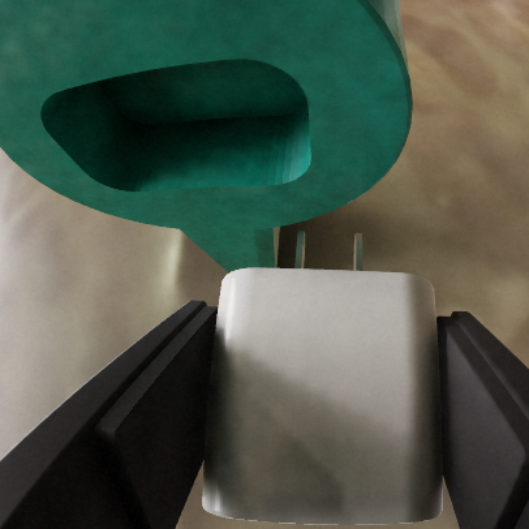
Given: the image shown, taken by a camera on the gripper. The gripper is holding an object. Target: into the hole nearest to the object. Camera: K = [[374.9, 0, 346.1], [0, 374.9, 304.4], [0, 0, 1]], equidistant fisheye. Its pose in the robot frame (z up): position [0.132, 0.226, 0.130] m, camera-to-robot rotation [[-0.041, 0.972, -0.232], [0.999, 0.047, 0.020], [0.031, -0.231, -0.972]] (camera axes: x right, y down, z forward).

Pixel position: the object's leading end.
(330, 234)

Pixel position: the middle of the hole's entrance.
(173, 139)

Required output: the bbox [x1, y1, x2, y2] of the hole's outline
[40, 59, 310, 191]

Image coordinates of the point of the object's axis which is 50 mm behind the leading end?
(323, 467)

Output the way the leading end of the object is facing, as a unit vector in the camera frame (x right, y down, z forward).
[0.01, -0.93, 0.37]

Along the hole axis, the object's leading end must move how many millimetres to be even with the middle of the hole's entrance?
4.7 mm

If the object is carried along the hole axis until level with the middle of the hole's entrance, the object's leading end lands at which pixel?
(330, 215)

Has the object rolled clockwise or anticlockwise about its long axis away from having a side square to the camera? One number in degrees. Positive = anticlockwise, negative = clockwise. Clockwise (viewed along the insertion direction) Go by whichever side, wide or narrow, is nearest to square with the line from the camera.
0

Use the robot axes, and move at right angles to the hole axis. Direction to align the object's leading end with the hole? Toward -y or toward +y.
-y

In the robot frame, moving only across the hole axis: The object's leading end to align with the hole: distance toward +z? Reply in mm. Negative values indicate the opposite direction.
30.2

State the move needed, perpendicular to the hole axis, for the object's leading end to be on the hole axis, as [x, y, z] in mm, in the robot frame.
[0.8, -26.8, 30.2]

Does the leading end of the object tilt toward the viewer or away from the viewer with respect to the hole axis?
Away

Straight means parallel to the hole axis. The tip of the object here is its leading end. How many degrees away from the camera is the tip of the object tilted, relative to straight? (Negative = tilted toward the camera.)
8°

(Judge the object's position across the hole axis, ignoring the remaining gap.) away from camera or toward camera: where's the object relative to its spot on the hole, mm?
away from camera, 23.1 mm

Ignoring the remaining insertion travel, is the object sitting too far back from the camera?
Yes.

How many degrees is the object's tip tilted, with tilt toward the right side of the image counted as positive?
2°

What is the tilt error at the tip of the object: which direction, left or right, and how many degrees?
Right, 2°

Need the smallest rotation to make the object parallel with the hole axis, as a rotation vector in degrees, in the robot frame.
[0, 8, 0]

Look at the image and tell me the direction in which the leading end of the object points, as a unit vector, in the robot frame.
[-0.99, -0.02, -0.14]
